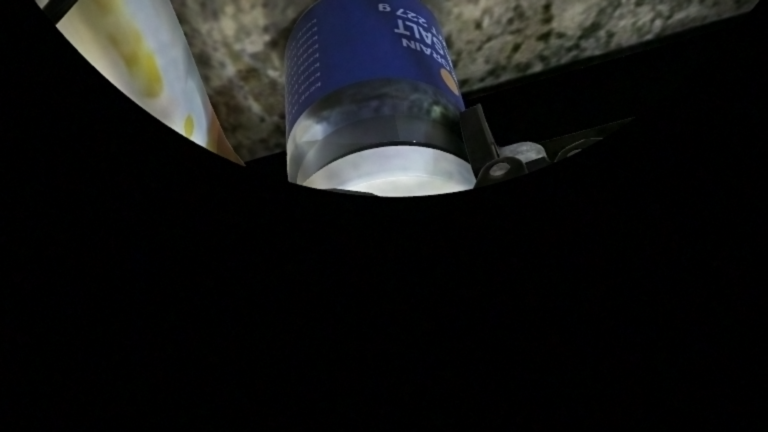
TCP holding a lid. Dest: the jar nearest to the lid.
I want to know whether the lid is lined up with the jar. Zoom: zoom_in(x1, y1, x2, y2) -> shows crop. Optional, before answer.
zoom_in(240, 80, 530, 370)
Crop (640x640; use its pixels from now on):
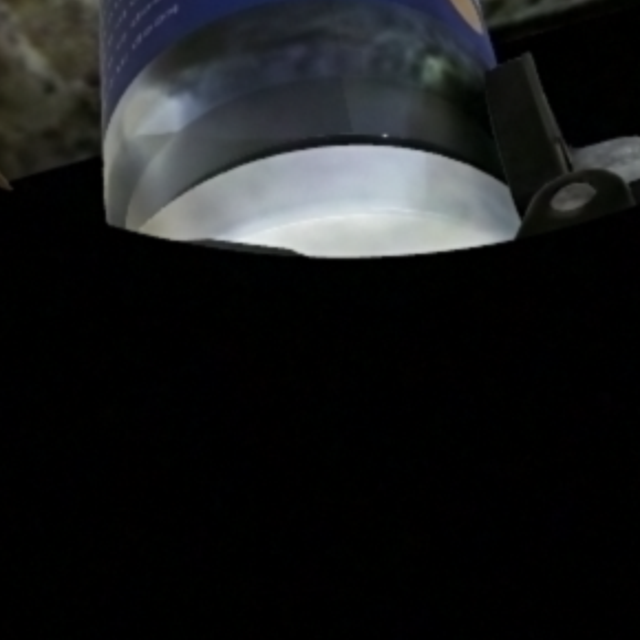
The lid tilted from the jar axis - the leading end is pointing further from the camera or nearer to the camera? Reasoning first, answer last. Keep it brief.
If it were straight, the lid would be seen about 52° from end-on
It's seen about 49° from end-on
Its back end leans 52 - 49 = 3° nearer to the camera, so its leading end points further from the camera
Answer: further
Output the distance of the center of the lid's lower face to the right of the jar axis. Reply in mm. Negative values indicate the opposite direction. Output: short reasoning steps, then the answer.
Leading end at (333,318), jar at (330,282)
Gap along the axis ≈ 6.3 mm
Pushed straight on, it lands at (328,285)
Its miss has a component of 2.5 px to the left
Scale that way ≈ 6.81 px/mm
Offset = 2.5 / 6.81 = 0.4 mm
Answer: -0.4
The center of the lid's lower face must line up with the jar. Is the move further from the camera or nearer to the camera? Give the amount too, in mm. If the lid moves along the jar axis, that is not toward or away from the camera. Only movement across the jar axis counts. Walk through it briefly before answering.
Leading end at (333,318), jar at (330,282)
Gap along the axis ≈ 6.3 mm
Pushed straight on, it lands at (328,285)
Its miss has a component of 2.5 px further from the camera
Scale that way ≈ 4.32 px/mm
Offset = 2.5 / 4.32 = 0.6 mm
Answer: 0.6 mm nearer
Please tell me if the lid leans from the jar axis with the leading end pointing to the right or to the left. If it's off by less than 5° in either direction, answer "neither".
neither
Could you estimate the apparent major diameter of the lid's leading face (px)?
461
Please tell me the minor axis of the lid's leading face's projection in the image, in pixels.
305
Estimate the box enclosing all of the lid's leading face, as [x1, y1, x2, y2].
[101, 143, 560, 453]
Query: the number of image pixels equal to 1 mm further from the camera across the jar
4.3
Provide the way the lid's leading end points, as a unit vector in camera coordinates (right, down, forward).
[-0.11, -0.73, 0.67]
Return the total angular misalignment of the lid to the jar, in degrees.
3
